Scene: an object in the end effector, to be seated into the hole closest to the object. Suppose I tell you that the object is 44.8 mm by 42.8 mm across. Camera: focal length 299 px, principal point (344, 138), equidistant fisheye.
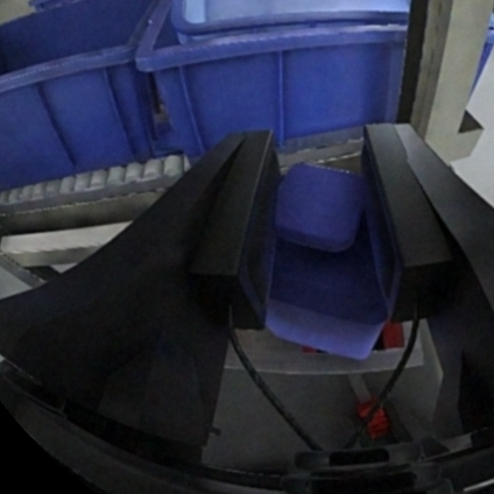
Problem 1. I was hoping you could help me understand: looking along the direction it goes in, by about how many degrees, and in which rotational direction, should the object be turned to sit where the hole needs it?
17° counterclockwise
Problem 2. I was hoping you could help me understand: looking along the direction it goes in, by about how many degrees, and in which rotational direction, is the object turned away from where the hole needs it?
17° clockwise
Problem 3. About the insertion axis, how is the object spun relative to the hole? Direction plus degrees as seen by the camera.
CW 17°
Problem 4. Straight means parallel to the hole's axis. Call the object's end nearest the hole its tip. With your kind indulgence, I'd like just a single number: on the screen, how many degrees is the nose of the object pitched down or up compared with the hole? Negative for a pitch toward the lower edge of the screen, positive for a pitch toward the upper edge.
-5°
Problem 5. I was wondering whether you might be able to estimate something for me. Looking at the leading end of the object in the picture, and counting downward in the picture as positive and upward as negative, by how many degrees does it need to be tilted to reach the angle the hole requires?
-5°
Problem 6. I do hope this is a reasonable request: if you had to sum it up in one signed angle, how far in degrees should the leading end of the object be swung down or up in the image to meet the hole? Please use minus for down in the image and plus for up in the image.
+5°
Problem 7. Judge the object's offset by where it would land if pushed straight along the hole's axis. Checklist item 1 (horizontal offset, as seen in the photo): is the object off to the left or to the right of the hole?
Left
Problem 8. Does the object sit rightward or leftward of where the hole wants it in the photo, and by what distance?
Leftward, 9.6 mm
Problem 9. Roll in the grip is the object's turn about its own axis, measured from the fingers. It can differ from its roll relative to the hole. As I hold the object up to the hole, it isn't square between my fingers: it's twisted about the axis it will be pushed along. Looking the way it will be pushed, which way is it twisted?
Clockwise
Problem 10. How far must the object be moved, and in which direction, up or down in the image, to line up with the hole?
1.3 mm up
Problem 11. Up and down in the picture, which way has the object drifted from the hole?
Down
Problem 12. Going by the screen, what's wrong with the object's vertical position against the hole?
It's low
